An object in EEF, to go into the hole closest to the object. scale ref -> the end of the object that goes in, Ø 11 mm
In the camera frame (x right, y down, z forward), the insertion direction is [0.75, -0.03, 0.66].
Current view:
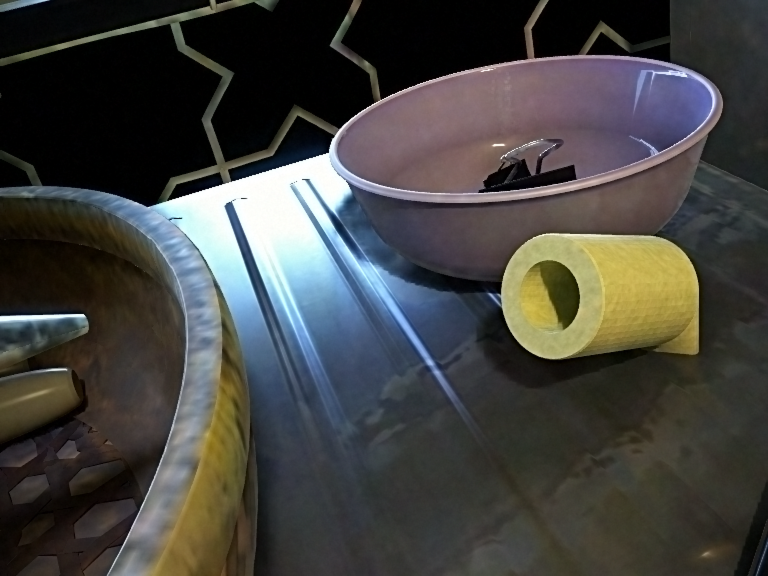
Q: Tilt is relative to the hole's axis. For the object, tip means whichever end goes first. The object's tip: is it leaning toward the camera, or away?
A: away
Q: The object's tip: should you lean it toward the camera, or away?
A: toward
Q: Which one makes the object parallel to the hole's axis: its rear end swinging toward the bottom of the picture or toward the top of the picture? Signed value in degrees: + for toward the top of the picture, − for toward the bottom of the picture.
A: 9
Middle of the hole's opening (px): (548, 296)
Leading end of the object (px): (83, 323)
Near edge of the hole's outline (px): (579, 295)
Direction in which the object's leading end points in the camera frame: [0.67, -0.18, 0.72]
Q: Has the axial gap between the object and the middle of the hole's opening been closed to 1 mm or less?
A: No
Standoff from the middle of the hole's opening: 0.0999 m
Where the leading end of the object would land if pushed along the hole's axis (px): (549, 295)
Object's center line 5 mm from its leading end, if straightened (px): (44, 325)
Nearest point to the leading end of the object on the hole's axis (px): (83, 326)
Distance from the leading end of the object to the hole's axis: 0.0004 m
